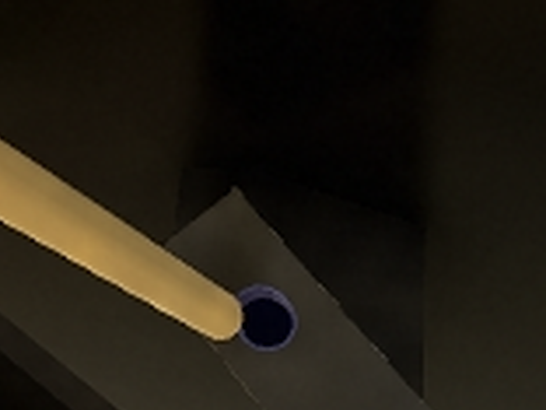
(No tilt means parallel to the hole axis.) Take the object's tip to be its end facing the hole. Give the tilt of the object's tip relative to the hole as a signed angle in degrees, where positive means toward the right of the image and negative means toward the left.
+16.4°
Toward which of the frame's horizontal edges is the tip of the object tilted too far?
Toward the bottom edge
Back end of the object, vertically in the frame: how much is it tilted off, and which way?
10.4°, up
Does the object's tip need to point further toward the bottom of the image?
No
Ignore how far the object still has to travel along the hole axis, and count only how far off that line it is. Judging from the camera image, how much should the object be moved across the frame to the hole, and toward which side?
4 mm toward the right
